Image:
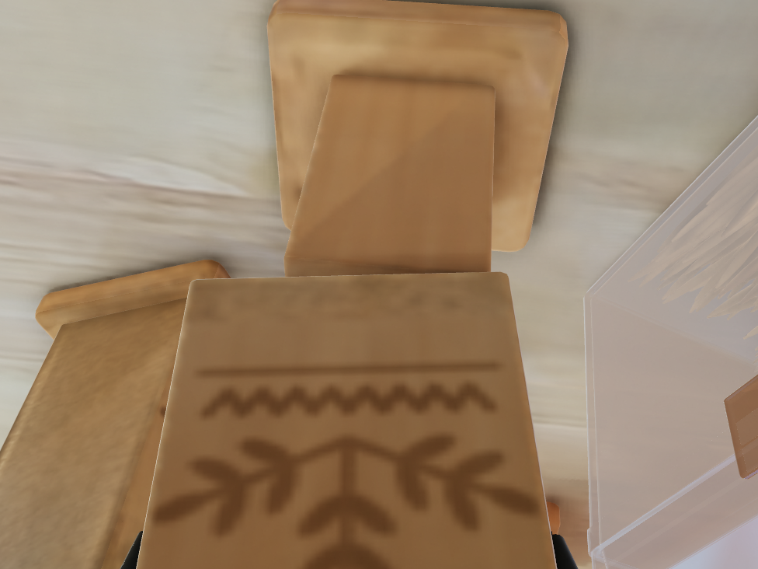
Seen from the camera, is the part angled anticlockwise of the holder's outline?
Yes
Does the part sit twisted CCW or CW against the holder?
It sits twisted 3.1° CCW.
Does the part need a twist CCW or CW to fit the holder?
It needs a 3.1° twist CW.
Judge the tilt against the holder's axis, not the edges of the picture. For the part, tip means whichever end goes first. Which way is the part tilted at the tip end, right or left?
Left
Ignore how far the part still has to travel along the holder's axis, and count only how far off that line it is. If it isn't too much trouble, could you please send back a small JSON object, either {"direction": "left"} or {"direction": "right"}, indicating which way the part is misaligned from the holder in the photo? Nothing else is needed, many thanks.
{"direction": "left"}
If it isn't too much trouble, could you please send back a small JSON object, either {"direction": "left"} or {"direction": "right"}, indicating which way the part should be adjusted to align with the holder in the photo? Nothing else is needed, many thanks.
{"direction": "right"}
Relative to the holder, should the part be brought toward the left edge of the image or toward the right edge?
It should be brought toward the right edge.
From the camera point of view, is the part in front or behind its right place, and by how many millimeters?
In front, 4 mm
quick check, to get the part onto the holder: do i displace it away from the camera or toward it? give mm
away from the camera, 4 mm
